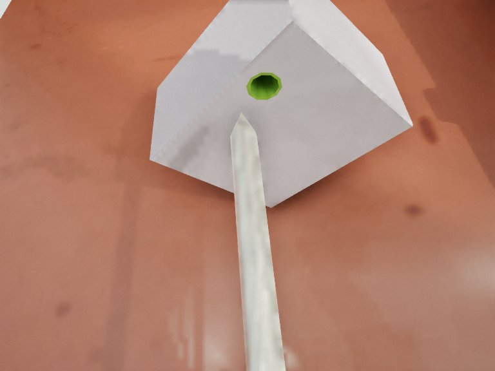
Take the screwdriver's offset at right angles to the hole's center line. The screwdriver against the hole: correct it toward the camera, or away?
away
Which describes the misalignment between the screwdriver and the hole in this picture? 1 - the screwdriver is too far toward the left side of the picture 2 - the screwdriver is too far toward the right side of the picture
1
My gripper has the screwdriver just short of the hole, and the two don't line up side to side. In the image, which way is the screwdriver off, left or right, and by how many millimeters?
Left, 5.0 mm
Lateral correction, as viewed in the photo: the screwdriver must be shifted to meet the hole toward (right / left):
Right
